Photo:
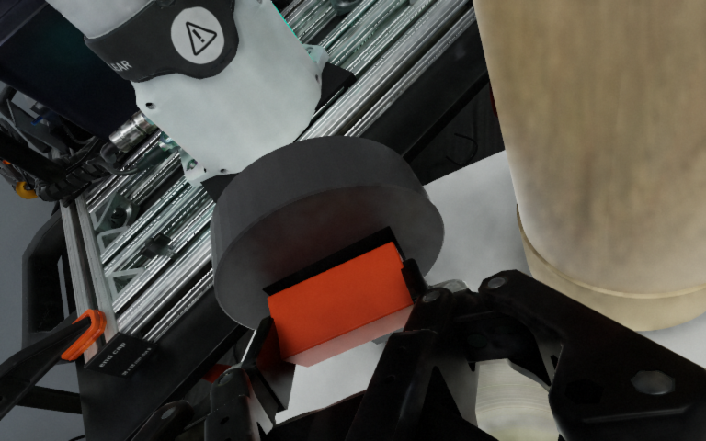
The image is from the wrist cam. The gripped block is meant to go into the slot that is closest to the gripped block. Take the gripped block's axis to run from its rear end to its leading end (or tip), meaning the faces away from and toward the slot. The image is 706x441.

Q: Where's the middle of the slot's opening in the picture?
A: (337, 273)

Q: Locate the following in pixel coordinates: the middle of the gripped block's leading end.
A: (338, 278)

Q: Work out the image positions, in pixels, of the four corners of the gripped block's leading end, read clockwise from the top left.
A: (266, 296), (392, 240), (404, 262), (293, 311)

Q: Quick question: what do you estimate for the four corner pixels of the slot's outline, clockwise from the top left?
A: (261, 289), (389, 225), (406, 259), (293, 314)

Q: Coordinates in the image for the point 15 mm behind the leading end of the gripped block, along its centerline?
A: (348, 309)

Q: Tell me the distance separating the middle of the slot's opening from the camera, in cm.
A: 17.9 cm

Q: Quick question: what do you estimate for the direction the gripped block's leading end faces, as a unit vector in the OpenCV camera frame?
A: [-0.31, -0.80, 0.52]

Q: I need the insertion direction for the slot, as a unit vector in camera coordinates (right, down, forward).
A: [-0.30, -0.70, 0.65]

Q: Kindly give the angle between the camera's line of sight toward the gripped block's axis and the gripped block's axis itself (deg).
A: 66

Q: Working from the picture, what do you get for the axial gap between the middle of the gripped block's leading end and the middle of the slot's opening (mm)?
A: 4.4

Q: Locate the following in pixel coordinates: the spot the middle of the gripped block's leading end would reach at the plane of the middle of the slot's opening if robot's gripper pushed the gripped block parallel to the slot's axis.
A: (335, 271)

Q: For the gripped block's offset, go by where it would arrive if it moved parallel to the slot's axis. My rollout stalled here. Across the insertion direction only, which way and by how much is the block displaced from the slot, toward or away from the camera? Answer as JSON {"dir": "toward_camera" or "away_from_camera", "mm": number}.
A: {"dir": "toward_camera", "mm": 2.2}

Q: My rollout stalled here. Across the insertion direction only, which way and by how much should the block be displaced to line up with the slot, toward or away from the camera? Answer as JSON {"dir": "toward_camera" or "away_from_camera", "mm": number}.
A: {"dir": "away_from_camera", "mm": 2.2}

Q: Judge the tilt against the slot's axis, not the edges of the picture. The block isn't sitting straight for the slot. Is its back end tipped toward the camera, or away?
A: Away

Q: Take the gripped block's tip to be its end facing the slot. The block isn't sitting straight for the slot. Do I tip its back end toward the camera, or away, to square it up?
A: Toward

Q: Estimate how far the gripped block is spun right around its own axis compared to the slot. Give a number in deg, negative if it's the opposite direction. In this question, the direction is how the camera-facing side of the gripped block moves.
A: 0

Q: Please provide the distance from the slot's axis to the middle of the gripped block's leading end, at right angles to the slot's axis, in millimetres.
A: 2.3

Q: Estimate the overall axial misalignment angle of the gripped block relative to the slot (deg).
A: 10
